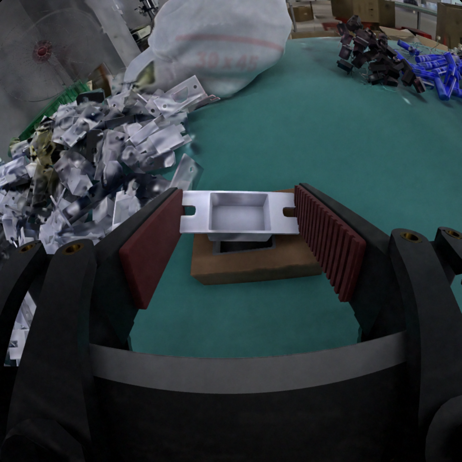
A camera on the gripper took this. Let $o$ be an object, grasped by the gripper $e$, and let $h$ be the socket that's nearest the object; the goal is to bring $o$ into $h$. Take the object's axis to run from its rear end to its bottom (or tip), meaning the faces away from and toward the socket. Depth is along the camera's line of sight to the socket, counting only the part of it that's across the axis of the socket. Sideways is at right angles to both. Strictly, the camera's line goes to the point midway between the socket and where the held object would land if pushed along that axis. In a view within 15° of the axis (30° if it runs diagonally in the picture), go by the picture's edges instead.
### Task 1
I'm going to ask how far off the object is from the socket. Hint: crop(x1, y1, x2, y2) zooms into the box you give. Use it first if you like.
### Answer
crop(190, 160, 290, 260)
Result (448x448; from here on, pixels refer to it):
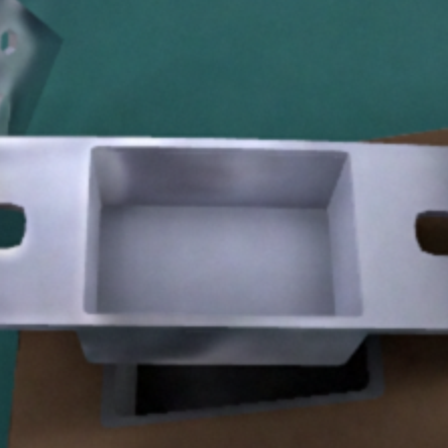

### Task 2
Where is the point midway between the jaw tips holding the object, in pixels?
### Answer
[219, 193]

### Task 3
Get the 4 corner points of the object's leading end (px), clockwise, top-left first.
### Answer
[91, 202], [335, 206], [346, 367], [84, 365]

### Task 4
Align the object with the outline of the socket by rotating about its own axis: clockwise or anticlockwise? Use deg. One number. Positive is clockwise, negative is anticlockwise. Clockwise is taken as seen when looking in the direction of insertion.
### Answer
0.1

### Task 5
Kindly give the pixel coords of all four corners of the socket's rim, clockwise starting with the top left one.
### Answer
[121, 263], [355, 228], [369, 389], [113, 418]

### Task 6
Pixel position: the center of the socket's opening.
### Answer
[237, 321]

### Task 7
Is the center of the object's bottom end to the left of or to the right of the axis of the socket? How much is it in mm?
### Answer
0.3 mm left

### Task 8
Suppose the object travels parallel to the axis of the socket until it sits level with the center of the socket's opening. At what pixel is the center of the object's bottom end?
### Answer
[235, 324]

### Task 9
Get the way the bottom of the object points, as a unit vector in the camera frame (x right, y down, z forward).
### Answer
[-0.03, 0.39, 0.92]

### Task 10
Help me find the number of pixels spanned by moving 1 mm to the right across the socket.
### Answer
7.3

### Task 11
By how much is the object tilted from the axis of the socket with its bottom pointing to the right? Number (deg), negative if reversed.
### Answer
-14.0

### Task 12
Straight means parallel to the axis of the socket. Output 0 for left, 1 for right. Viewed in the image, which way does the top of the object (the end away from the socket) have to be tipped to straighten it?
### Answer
0

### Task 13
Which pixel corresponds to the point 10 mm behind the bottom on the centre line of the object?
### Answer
[220, 246]

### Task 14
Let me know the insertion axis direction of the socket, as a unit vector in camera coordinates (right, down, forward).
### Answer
[0.28, 0.49, 0.83]

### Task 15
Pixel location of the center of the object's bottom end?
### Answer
[215, 282]

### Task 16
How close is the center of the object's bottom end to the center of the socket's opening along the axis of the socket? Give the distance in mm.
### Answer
11.1 mm

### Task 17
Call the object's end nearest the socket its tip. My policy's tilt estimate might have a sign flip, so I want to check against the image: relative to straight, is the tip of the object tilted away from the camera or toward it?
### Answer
The tip is tilted away from the camera.

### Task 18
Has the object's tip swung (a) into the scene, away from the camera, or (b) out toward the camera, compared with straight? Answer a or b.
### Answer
a
